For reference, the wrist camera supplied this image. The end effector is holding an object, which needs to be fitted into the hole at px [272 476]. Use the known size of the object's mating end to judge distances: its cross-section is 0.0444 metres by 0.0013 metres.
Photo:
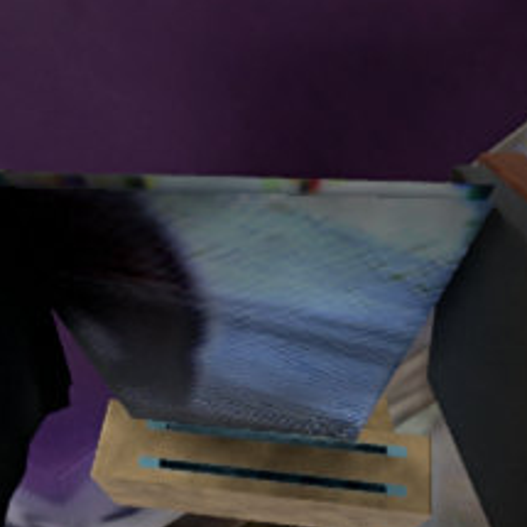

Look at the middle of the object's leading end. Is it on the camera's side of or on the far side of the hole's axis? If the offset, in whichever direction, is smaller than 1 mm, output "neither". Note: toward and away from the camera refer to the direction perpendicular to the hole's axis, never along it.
far side

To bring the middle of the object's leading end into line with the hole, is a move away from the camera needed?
no

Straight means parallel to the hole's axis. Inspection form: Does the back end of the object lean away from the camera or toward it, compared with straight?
The back end leans 6° toward the camera.

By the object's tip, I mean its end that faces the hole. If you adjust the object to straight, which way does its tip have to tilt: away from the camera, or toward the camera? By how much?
Toward the camera, 6 degrees

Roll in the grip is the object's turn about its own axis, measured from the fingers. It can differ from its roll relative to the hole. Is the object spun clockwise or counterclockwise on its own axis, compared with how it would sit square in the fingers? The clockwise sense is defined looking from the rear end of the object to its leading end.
clockwise

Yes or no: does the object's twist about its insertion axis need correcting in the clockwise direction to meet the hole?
Yes
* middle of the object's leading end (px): (244, 427)
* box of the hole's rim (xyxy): [159, 458, 386, 493]
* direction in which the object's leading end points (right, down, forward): [-0.05, 0.41, 0.91]
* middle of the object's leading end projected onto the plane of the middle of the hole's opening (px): (244, 432)
